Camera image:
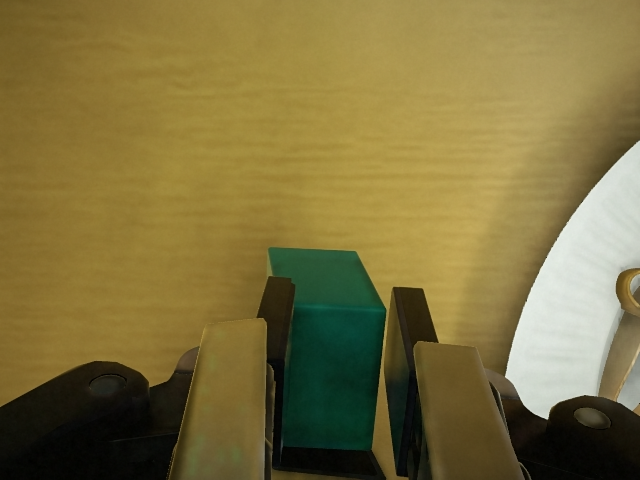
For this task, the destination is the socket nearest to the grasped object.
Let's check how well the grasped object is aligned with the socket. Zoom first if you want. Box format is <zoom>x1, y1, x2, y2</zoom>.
<zoom>170, 130, 520, 480</zoom>
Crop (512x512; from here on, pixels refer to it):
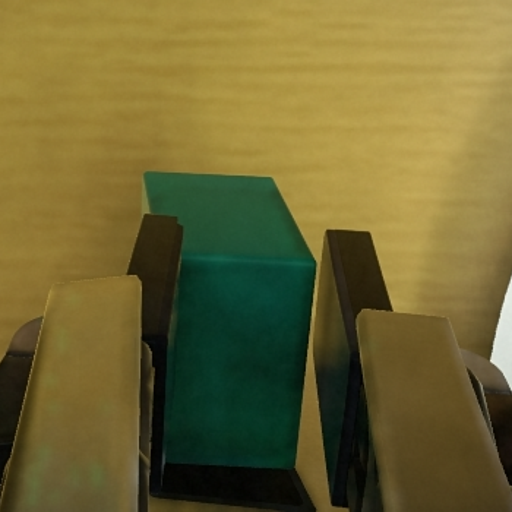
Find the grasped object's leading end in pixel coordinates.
[208, 405]
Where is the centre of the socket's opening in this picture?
[215, 453]
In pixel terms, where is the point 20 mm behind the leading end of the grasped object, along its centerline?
[212, 297]
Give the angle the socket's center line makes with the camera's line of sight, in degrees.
66
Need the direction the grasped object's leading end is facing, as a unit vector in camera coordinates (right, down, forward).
[-0.03, 0.93, 0.36]
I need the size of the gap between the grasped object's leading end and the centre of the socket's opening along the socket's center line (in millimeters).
11
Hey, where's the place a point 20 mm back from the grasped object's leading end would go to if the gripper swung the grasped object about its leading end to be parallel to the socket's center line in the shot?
[220, 286]
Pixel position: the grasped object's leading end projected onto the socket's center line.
[221, 393]
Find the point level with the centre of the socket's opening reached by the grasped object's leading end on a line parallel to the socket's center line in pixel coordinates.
[202, 467]
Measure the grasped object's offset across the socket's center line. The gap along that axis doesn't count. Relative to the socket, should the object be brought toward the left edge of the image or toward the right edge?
It should be brought toward the right edge.
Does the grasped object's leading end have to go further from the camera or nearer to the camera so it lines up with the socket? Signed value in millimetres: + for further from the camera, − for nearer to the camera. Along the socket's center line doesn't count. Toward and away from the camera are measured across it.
6
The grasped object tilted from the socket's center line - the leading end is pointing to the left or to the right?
Right
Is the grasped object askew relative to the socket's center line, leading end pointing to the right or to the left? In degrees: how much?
3° right
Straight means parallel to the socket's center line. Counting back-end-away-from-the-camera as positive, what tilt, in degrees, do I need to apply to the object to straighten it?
14 degrees
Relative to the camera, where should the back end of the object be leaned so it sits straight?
Away from the camera
